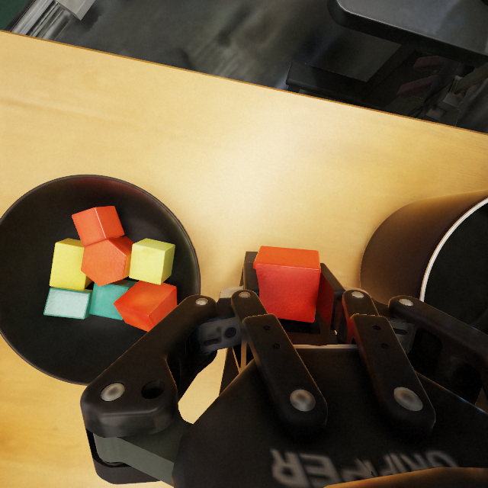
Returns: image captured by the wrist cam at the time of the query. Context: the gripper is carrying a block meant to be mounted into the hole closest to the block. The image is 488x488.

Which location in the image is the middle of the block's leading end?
(283, 307)

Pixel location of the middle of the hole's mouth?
(283, 313)

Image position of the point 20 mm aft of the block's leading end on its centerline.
(286, 279)

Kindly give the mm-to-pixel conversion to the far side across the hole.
1.1

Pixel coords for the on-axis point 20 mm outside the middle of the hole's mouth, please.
(286, 287)

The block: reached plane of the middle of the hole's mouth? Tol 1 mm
No

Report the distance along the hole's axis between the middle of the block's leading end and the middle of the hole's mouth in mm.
4.9 mm

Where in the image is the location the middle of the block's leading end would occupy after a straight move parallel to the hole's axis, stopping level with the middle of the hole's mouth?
(283, 313)

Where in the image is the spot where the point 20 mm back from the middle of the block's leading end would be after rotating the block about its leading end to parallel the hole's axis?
(286, 280)

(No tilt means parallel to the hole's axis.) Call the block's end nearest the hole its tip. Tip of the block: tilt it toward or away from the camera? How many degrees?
Away, 4°

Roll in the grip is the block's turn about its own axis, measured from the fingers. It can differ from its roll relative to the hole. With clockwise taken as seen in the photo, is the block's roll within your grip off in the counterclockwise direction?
No

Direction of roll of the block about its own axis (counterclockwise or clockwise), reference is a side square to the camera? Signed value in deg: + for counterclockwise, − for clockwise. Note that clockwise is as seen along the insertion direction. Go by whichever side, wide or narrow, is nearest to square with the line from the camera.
-2

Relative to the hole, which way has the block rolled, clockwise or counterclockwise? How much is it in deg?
7° clockwise

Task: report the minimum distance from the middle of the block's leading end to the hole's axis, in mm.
0.8
